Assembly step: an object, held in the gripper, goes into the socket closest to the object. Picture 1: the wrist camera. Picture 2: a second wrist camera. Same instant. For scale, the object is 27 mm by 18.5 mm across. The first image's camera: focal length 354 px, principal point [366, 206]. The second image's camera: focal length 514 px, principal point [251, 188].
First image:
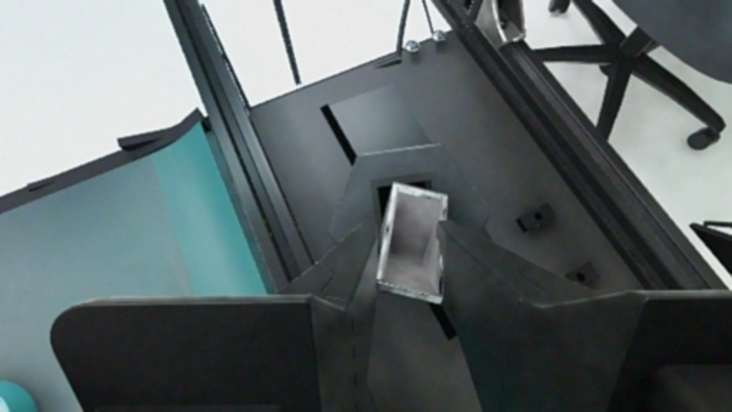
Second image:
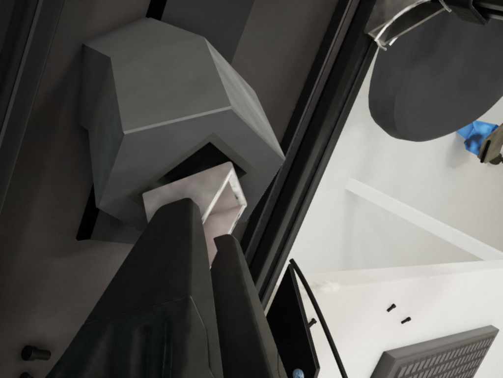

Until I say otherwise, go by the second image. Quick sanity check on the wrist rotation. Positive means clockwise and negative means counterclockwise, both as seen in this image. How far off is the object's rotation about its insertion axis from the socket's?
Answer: 22°
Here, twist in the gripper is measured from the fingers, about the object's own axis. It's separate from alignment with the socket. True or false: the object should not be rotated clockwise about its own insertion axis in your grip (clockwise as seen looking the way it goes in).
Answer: True
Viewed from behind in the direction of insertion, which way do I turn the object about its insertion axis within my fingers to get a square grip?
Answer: Anticlockwise
